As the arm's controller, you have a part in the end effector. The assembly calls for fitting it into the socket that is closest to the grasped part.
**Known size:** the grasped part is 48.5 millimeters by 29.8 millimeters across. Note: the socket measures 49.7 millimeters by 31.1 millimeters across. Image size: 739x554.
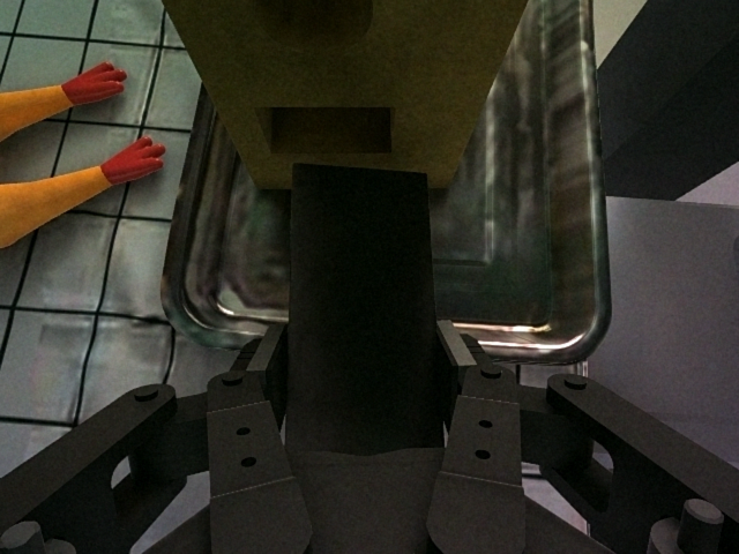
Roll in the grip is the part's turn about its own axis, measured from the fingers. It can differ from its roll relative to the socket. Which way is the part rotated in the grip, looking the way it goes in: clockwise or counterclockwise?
clockwise
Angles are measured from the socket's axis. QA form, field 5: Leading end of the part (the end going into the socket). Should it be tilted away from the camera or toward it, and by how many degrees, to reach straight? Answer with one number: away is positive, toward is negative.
-5°
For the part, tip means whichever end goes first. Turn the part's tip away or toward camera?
toward
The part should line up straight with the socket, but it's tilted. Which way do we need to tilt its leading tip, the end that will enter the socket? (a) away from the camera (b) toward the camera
b
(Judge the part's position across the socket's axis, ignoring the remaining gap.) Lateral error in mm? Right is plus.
10.7 mm
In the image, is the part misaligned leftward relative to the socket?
No
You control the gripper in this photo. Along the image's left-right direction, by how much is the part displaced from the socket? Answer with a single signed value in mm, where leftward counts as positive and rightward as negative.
-10.7 mm
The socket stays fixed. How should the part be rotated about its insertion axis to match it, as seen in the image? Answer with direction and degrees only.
counterclockwise 9 degrees
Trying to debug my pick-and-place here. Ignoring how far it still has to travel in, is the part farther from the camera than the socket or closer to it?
Farther
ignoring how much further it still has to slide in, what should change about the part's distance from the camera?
make it closer
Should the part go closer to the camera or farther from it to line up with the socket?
Closer
